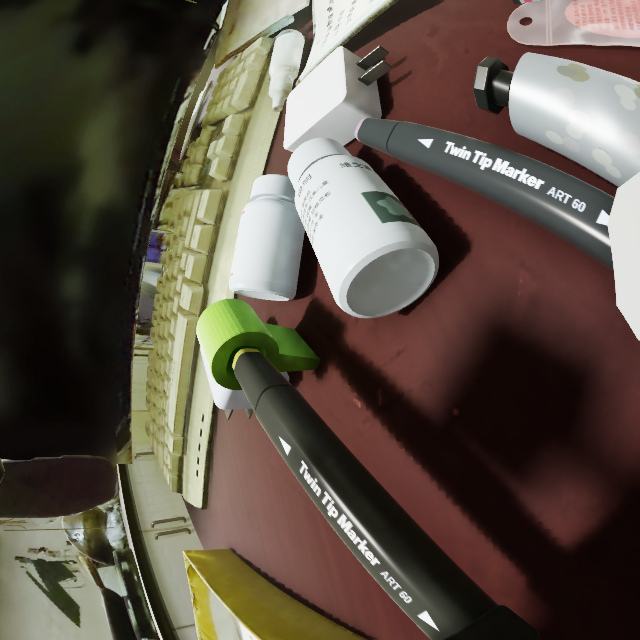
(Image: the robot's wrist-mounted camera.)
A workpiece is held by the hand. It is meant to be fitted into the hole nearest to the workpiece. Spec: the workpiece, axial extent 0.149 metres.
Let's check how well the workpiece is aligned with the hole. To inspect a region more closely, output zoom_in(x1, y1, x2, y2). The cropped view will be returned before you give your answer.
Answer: zoom_in(190, 270, 350, 430)
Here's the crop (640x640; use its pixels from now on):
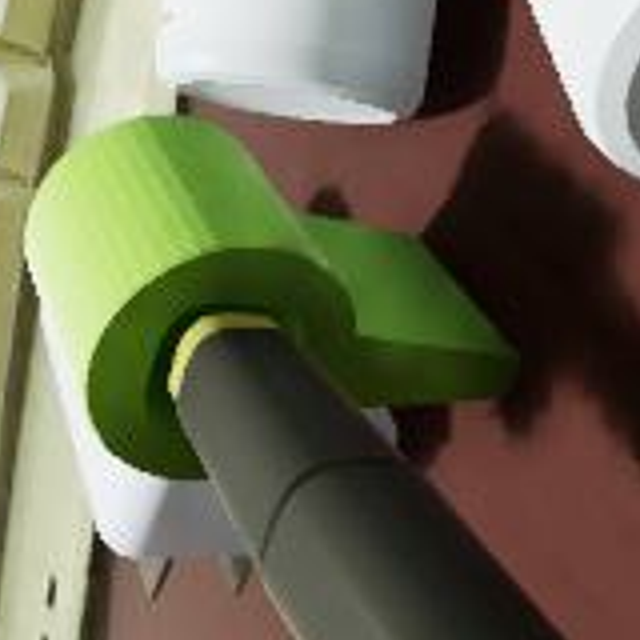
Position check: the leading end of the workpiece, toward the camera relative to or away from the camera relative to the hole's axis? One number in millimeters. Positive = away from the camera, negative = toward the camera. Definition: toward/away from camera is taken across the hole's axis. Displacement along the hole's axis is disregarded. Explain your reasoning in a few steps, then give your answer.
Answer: Leading end at (222, 358), hole at (224, 370)
Gap along the axis ≈ 1.2 mm
Pushed straight in, it lands at (218, 351)
Its miss has a component of 20.1 px toward the camera
Scale that way ≈ 7.64 px/mm
Offset = 20.1 / 7.64 = 2.6 mm
Answer: -2.6
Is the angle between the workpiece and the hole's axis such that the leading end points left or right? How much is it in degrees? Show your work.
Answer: Leading end at (222, 358)
30 mm back along its center line: (368, 563)
If it were straight, that would be at (346, 571)
The difference has a component of 22.7 px right
At about 12.24 px/mm, that's 22.7 / 12.24 = 1.9 mm
Its rear end leans asin(1.9 / 30) = 4° that way, so its leading end points left
Answer: Left, 4°
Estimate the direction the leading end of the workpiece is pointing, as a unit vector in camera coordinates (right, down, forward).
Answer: [-0.55, -0.47, 0.69]
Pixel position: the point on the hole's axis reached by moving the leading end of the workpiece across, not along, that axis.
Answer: (228, 377)
